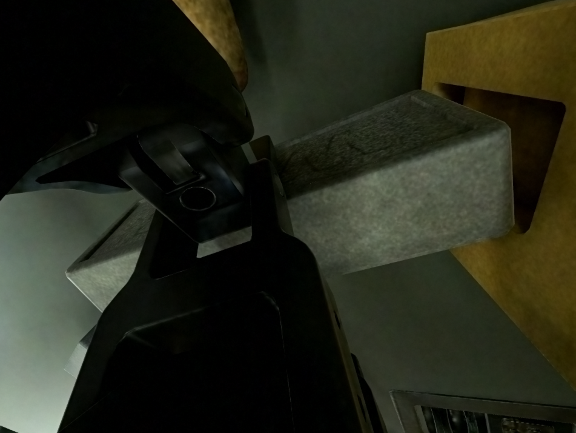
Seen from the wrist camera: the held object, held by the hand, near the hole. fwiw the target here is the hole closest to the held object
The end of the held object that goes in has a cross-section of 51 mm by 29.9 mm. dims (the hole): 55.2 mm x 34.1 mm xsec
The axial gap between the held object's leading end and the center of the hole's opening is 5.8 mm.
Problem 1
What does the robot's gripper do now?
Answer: Tilt the held object's back end 13 degrees up in the image and 9 degrees toward the camera, pivoting on its leading end. Shift the held object 6 mm away from the camera. Then push it straight in.
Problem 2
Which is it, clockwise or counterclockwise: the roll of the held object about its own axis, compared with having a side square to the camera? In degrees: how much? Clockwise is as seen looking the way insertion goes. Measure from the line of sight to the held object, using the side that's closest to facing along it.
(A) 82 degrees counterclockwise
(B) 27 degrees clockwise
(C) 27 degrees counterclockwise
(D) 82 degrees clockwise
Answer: B
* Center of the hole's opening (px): (470, 146)
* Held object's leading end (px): (462, 147)
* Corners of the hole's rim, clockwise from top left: (433, 81), (569, 98), (525, 242), (424, 168)
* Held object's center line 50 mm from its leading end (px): (300, 200)
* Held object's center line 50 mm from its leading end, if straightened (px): (291, 168)
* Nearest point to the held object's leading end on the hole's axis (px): (450, 148)
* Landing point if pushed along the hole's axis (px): (483, 144)
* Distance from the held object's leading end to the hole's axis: 6 mm
